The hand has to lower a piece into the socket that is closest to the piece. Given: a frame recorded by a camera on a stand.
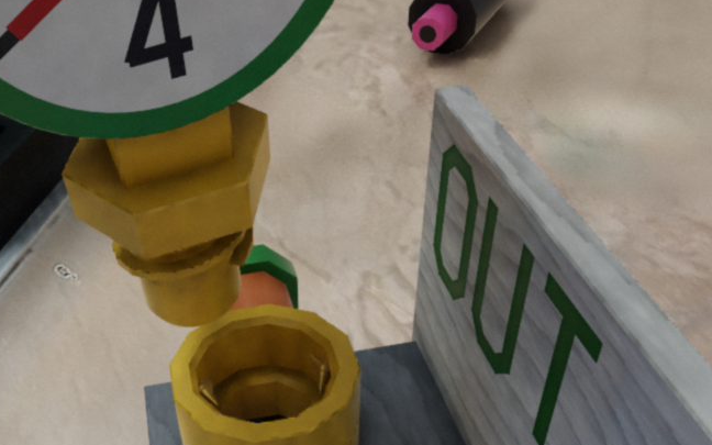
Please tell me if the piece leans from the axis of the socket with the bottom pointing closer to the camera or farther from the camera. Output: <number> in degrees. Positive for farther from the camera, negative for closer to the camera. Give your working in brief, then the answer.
If it were straight, the piece would be seen about 50° from end-on
It's seen about 43° from end-on
Its back end leans 50 - 43 = 7° closer to the camera, so its bottom points farther from the camera
Answer: 7
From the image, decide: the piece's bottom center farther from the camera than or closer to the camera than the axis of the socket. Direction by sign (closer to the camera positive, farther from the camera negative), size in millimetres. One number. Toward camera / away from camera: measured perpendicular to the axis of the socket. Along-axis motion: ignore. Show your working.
Bottom at (193, 295), socket at (262, 366)
Gap along the axis ≈ 10.2 mm
Pushed straight in, it lands at (201, 343)
Its miss has a component of 30.0 px farther from the camera
Scale that way ≈ 4.39 px/mm
Offset = 30.0 / 4.39 = 6.8 mm
Answer: -6.8
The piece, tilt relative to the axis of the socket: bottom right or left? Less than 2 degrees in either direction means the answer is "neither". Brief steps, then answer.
Bottom at (193, 295)
30 mm back along its center line: (164, 135)
If it were straight, that would be at (166, 119)
The difference has a component of 3.6 px left
At about 7.81 px/mm, that's 3.6 / 7.81 = 0.5 mm
Its back end leans asin(0.5 / 30) = 1° that way, so its bottom points right
Answer: neither
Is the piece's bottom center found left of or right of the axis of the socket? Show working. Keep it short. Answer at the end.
Bottom at (193, 295), socket at (262, 366)
Gap along the axis ≈ 10.2 mm
Pushed straight in, it lands at (201, 343)
Its miss has a component of 58.1 px left
Scale that way ≈ 6.26 px/mm
Offset = 58.1 / 6.26 = 9.3 mm
Answer: left
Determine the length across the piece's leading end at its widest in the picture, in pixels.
93
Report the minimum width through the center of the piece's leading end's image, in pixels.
68
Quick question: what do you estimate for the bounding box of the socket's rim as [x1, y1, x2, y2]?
[192, 318, 334, 420]
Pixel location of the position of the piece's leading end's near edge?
(197, 331)
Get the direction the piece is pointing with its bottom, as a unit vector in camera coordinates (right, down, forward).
[0.13, 0.65, 0.75]
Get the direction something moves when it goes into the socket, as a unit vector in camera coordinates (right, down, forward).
[0.13, 0.74, 0.66]
